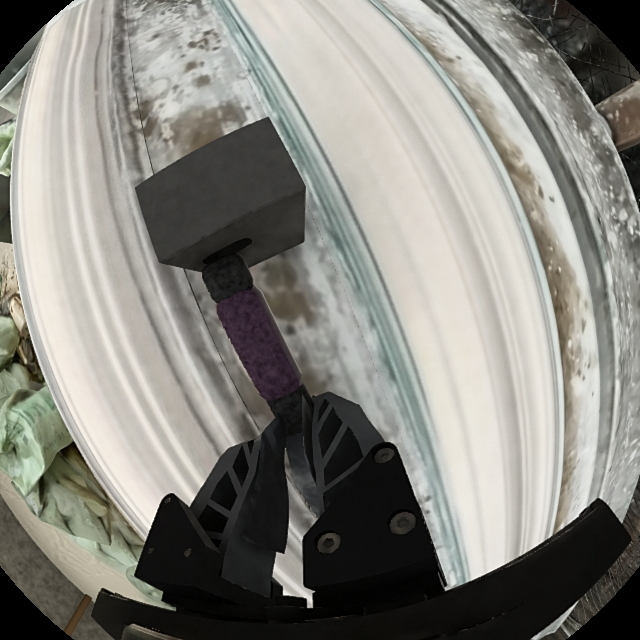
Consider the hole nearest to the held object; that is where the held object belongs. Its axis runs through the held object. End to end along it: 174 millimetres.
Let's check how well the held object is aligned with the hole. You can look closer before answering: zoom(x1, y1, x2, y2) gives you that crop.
zoom(110, 190, 300, 380)
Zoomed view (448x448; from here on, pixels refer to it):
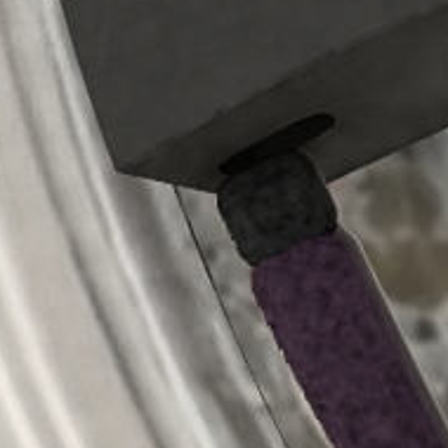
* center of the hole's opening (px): (277, 145)
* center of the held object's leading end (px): (256, 162)
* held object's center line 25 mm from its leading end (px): (318, 296)
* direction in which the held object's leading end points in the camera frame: [-0.40, -0.89, -0.22]

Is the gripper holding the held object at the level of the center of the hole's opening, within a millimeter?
yes
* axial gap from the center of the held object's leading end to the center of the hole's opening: 0.9 mm
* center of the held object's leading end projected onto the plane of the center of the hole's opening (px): (254, 158)

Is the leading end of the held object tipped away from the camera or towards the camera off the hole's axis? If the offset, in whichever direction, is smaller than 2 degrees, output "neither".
towards

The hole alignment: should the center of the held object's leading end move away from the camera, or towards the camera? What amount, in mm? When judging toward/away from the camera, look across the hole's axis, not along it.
1.6 mm towards
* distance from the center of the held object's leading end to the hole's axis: 4.6 mm
